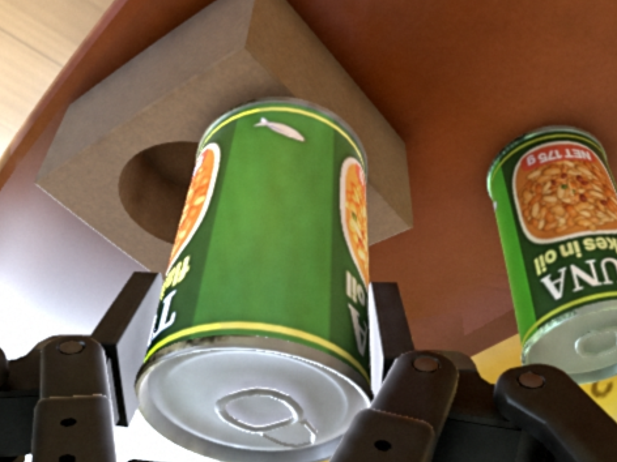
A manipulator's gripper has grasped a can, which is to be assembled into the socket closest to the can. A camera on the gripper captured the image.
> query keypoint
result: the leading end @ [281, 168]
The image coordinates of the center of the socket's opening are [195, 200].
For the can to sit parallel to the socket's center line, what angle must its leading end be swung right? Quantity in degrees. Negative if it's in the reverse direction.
-2
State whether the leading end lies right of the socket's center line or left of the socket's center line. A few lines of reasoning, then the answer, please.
Leading end at [281, 168], socket at [195, 200]
Gap along the axis ≈ 4.0 mm
Pushed straight in, it lands at [282, 159]
Its miss has a component of 79.9 px right
Scale that way ≈ 3.03 px/mm
Offset = 79.9 / 3.03 = 26.4 mm
Answer: right
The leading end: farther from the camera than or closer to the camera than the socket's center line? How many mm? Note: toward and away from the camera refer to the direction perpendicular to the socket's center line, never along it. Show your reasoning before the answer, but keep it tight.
Leading end at [281, 168], socket at [195, 200]
Gap along the axis ≈ 4.0 mm
Pushed straight in, it lands at [282, 159]
Its miss has a component of 54.3 px closer to the camera
Scale that way ≈ 2.11 px/mm
Offset = 54.3 / 2.11 = 25.7 mm
Answer: 25.7 mm closer
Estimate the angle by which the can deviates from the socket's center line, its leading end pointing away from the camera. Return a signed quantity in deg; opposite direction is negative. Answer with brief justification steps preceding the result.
Leading end at [281, 168]
50 mm back along its center line: [267, 288]
If it were straight, that would be at [269, 300]
The difference has a component of 10.8 px closer to the camera
At about 2.2 px/mm, that's 10.8 / 2.2 = 4.9 mm
Its tail end leans asin(4.9 / 50) = 6° that way, so its leading end points farther from the camera
Answer: 6
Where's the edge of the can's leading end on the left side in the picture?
[197, 153]
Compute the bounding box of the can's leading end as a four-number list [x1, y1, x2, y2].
[197, 95, 367, 229]
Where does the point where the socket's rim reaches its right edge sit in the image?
[273, 212]
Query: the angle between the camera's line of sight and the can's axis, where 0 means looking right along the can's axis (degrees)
39
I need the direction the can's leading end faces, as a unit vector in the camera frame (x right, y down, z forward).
[0.04, -0.61, 0.79]
